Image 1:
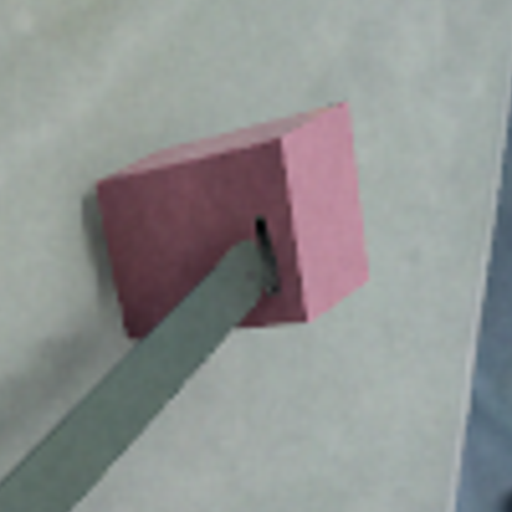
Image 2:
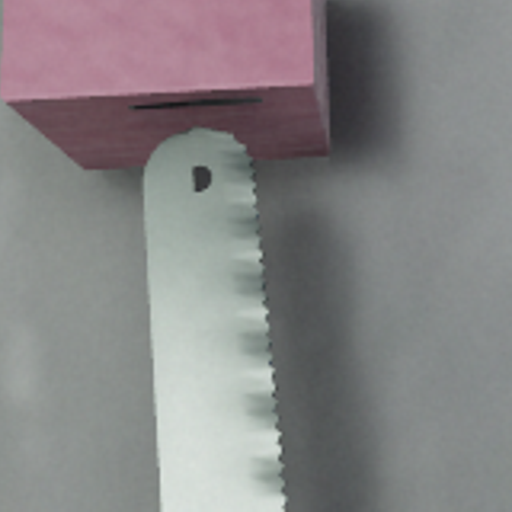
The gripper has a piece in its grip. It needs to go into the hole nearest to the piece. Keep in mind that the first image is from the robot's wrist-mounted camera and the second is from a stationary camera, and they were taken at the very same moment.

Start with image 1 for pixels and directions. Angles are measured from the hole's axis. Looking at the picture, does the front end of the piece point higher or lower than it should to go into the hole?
higher
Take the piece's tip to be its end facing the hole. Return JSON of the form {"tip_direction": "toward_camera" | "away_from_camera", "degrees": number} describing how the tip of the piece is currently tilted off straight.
{"tip_direction": "away_from_camera", "degrees": 4.3}
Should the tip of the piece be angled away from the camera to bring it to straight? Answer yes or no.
no
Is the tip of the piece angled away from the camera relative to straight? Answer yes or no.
yes
